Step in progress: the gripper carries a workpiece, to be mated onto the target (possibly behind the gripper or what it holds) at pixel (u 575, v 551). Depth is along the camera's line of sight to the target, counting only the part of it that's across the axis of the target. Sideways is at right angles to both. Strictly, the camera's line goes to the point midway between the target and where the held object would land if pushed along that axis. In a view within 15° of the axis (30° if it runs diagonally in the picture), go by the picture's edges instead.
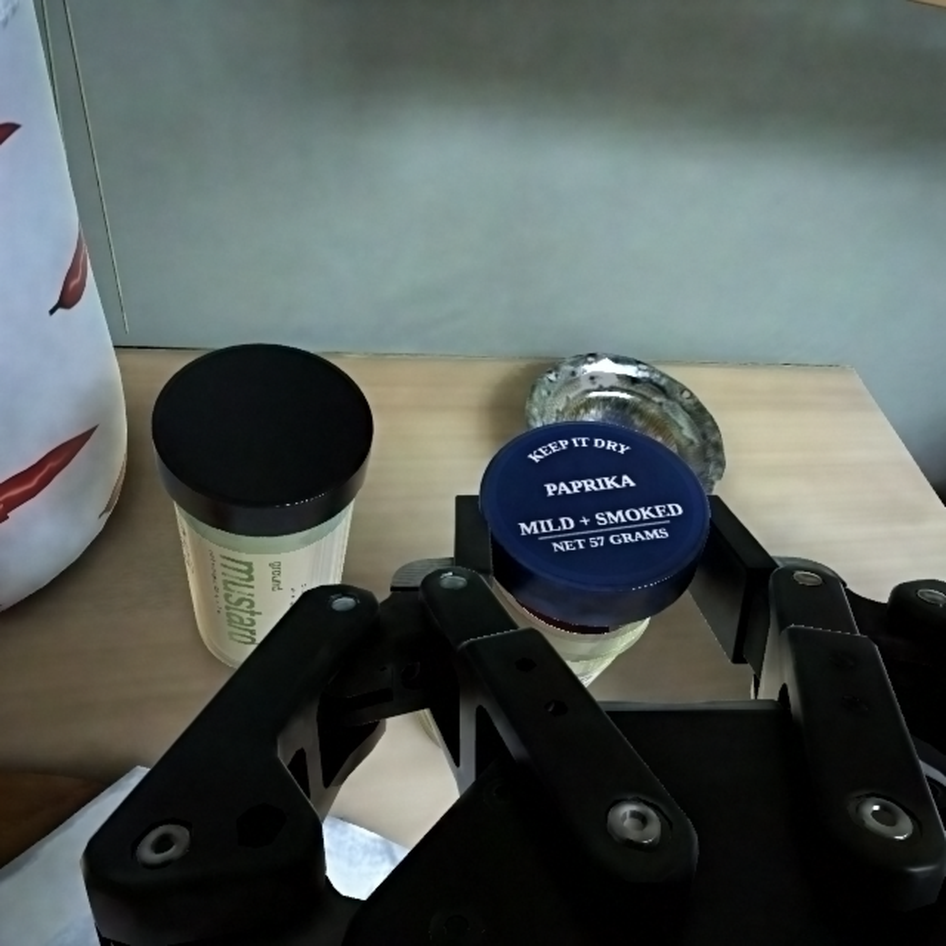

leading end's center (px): (586, 532)
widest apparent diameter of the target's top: 193 px
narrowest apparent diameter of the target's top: 152 px
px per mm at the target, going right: 4.2
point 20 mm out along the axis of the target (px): (606, 506)
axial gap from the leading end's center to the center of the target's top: 8 mm
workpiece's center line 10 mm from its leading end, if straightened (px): (602, 508)
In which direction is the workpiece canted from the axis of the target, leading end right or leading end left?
right
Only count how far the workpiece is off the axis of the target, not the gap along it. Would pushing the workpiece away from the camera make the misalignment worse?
Yes
